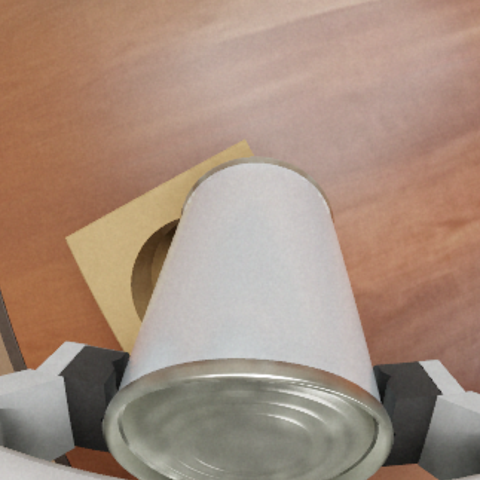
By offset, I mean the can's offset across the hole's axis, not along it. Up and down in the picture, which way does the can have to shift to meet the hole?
Down

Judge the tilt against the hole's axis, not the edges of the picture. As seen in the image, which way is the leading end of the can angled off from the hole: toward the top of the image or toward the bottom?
top

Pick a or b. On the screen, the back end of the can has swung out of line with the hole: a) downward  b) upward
a

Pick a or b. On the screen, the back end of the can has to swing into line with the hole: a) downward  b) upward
b

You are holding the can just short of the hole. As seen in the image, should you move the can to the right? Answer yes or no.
No

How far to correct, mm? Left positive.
20.9 mm

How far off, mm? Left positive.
-20.9 mm
